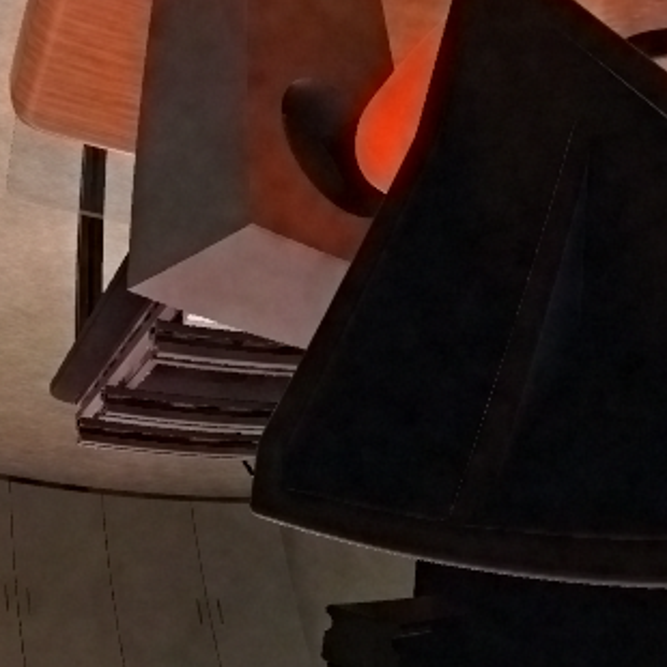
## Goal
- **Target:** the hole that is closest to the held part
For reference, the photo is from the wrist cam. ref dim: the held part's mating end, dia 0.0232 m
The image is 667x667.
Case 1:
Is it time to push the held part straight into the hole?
Not yet. Swing the held part's back end 3° up in the image, pivoting on its leading end. Shift the held part 6 mm up in the image. Then guide it straight in.
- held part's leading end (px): (367, 168)
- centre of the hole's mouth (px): (341, 146)
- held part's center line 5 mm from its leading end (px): (389, 157)
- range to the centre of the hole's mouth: 14.9 cm
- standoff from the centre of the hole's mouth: 2 mm
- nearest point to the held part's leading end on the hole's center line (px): (350, 141)
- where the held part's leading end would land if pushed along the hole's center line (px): (358, 174)
